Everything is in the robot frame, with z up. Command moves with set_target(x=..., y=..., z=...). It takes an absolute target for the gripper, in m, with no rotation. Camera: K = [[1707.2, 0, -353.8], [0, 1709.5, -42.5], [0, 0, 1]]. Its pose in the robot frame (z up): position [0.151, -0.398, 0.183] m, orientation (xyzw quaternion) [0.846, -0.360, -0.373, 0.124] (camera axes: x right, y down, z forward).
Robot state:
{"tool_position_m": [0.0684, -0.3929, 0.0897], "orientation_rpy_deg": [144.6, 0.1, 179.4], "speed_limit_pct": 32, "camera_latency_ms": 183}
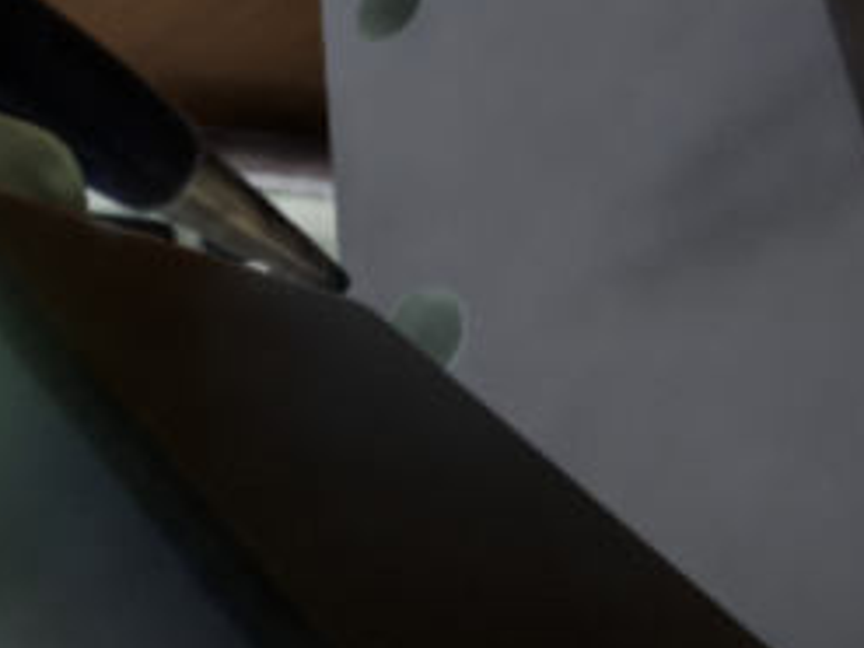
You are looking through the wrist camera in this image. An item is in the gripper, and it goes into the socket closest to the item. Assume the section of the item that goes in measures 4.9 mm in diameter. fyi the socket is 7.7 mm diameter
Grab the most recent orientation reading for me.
[144.6, 0.1, 179.4]
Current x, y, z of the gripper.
[0.0684, -0.3929, 0.0897]
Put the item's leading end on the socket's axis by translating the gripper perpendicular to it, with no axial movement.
set_target(x=0.0667, y=-0.3926, z=0.0890)
